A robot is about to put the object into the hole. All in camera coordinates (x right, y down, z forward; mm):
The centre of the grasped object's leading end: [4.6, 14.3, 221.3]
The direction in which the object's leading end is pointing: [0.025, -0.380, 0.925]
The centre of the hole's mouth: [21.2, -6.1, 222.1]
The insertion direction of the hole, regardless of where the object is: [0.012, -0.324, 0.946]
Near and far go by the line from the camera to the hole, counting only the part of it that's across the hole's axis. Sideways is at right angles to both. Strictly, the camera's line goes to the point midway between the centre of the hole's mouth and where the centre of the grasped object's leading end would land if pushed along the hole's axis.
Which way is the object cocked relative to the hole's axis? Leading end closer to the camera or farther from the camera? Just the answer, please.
Closer
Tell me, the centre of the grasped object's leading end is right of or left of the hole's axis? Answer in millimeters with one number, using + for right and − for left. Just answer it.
-19.0
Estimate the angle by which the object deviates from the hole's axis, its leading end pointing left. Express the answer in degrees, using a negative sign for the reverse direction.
-1.2
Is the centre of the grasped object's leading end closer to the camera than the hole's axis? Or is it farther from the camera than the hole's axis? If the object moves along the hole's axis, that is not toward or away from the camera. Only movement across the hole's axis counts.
Farther
